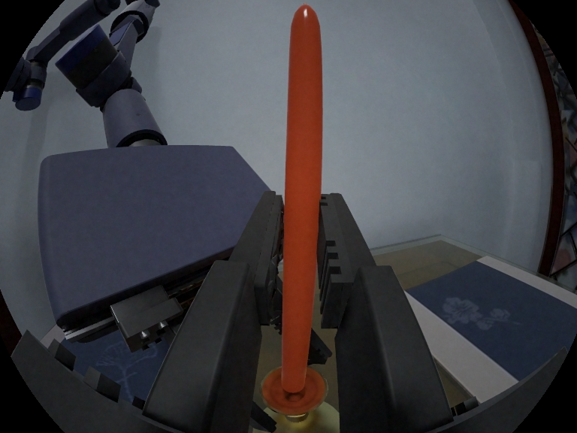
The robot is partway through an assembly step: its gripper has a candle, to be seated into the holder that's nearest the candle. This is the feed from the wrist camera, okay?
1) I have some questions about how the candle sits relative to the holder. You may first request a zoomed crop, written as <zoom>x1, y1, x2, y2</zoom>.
<zoom>230, 313, 350, 433</zoom>
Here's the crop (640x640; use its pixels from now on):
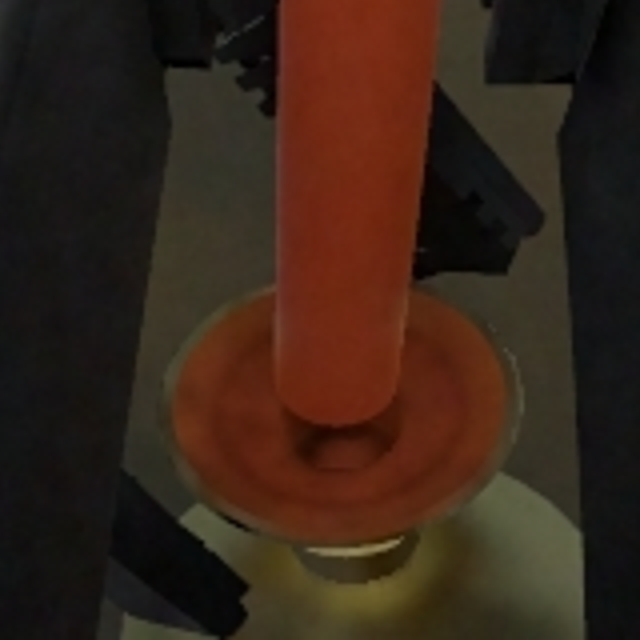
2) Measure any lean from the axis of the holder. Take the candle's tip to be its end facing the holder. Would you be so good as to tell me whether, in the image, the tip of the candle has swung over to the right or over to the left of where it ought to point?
It has swung 5° over to the left.
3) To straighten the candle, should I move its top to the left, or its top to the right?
Top to the left
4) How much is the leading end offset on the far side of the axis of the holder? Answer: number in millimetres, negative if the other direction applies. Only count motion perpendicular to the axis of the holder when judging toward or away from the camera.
1
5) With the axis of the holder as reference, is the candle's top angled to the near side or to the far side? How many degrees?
near side, 1°
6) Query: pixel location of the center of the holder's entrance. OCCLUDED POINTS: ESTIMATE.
(338, 395)
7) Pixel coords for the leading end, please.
(335, 383)
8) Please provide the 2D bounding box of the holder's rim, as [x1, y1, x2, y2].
[179, 282, 499, 525]
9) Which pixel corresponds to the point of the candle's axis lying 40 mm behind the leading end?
(354, 105)
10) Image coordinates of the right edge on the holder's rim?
(497, 374)
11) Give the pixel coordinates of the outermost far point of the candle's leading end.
(330, 338)
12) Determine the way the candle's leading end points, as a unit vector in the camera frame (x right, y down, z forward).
[-0.02, 0.98, 0.21]
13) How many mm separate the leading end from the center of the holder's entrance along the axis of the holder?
1 mm
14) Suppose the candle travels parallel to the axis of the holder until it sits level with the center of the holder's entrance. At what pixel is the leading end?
(336, 390)
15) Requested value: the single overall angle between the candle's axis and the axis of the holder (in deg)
5°
